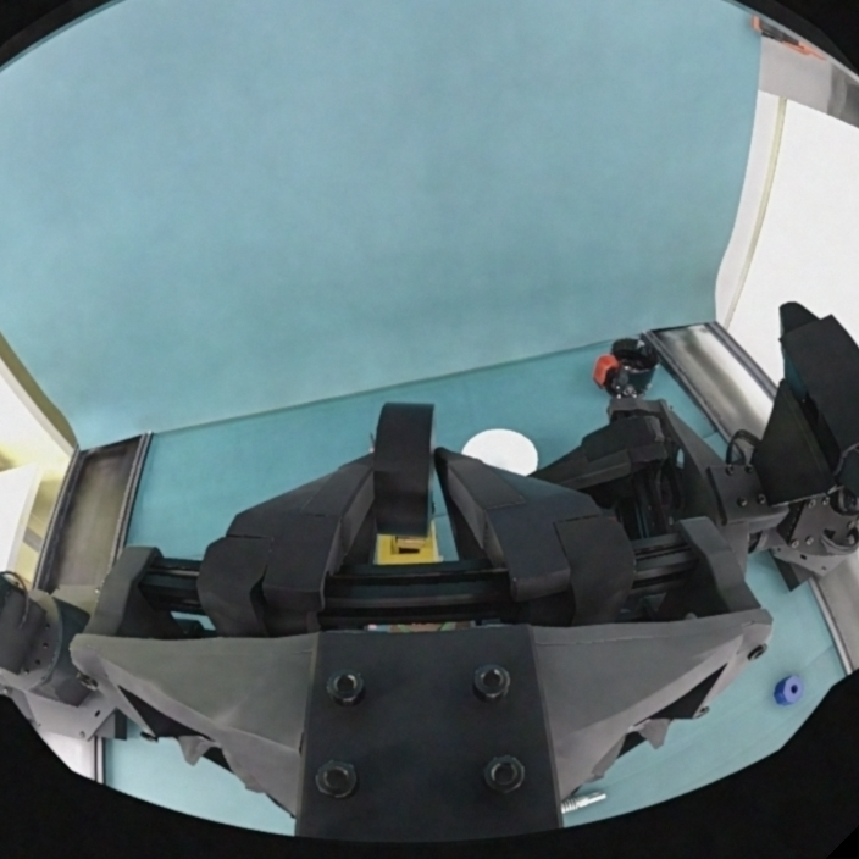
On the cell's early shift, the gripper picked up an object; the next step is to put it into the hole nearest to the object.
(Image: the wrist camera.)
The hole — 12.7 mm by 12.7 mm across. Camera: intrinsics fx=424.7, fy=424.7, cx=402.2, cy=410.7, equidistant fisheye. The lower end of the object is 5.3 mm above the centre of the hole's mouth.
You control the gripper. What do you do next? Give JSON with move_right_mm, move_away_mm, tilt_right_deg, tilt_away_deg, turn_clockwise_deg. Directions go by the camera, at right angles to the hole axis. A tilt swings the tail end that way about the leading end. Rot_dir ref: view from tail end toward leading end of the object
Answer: {"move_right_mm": -3.4, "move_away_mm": 2.4, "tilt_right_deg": -5, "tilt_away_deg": -3, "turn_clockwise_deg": -5}
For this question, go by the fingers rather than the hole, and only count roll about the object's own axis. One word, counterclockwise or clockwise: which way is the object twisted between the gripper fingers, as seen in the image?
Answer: clockwise
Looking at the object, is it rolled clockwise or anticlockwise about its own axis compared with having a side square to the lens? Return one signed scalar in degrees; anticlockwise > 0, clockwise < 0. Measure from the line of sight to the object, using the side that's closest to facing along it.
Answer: -8.6
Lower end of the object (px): (412, 538)
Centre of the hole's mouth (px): (405, 541)
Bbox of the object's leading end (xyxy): [399, 528, 425, 549]
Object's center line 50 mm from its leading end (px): (408, 470)
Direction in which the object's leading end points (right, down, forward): [0.05, 0.74, 0.67]
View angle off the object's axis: 30.5°
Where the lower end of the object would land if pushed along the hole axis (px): (413, 543)
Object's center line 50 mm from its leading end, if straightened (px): (397, 479)
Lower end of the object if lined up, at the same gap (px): (404, 536)
